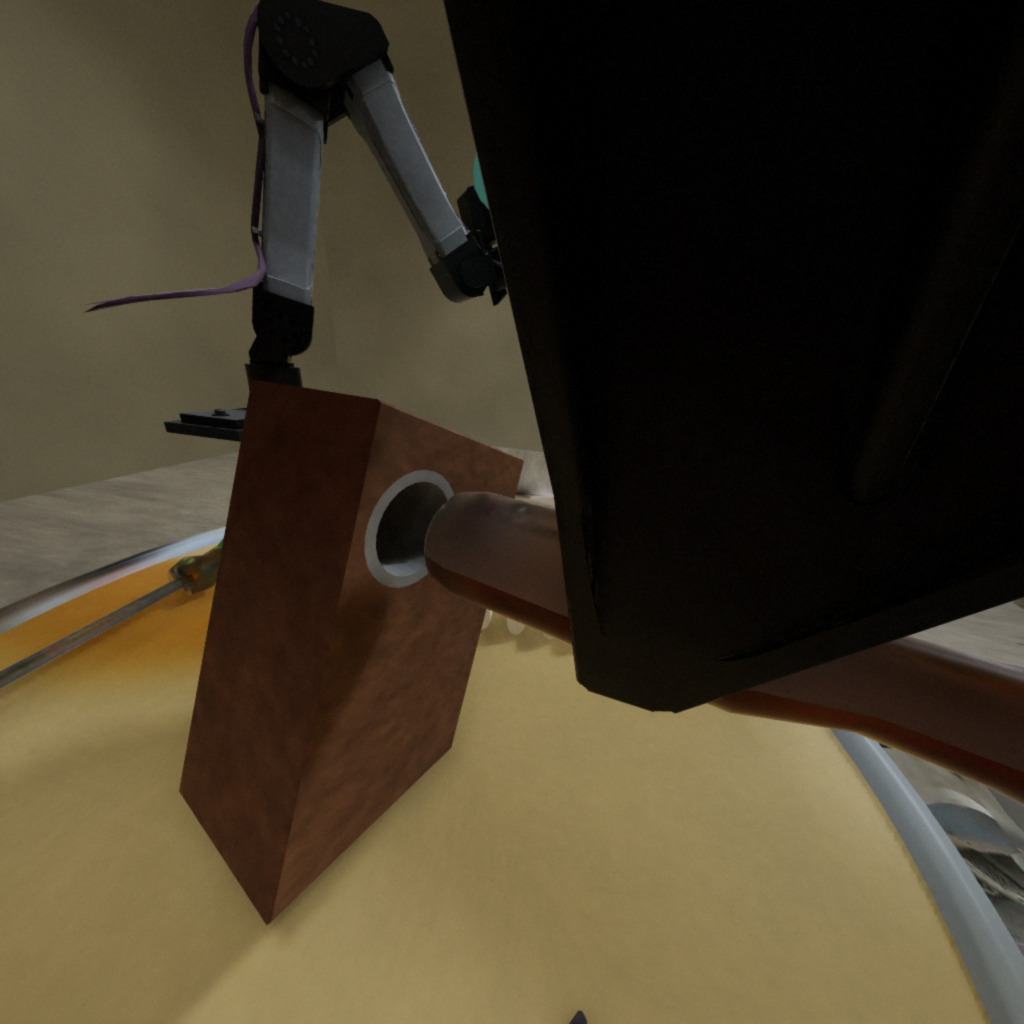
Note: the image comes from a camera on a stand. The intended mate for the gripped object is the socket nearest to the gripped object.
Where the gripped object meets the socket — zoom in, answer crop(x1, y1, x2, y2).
crop(330, 370, 600, 640)
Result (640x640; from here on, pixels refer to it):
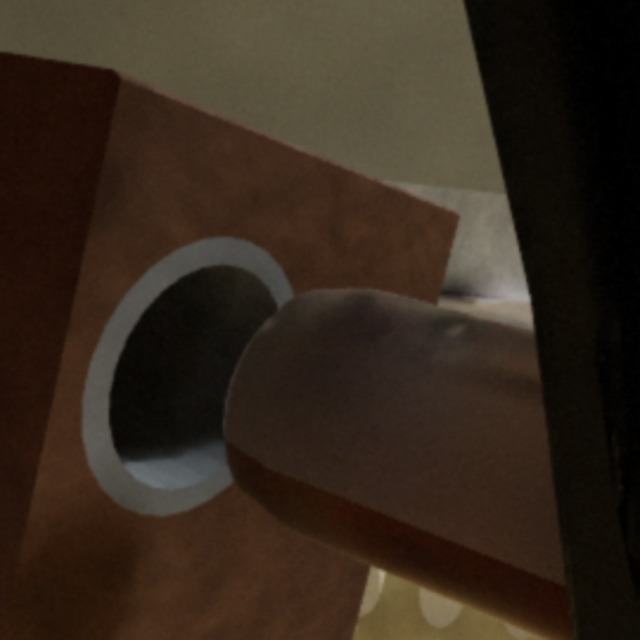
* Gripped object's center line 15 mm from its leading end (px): (438, 443)
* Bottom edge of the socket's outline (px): (160, 489)
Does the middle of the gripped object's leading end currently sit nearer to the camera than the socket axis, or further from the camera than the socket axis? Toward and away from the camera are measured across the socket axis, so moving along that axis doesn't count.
Nearer
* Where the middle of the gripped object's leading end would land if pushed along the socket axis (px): (201, 359)
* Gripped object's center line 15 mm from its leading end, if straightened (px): (434, 446)
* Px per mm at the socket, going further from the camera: 7.2
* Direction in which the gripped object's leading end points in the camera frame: [-0.88, -0.25, 0.40]
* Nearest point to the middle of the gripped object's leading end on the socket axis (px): (287, 409)
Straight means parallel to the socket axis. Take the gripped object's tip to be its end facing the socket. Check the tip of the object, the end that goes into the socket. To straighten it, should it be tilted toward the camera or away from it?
Away from it
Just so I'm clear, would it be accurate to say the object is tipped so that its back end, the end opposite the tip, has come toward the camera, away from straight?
No
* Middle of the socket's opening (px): (206, 378)
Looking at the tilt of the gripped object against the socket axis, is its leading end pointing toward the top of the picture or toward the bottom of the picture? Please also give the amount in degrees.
Down, 1 degree
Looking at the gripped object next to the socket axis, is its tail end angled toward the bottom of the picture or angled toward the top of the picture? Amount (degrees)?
Up, 1 degree
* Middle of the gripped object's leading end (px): (283, 390)
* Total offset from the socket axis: 2 mm
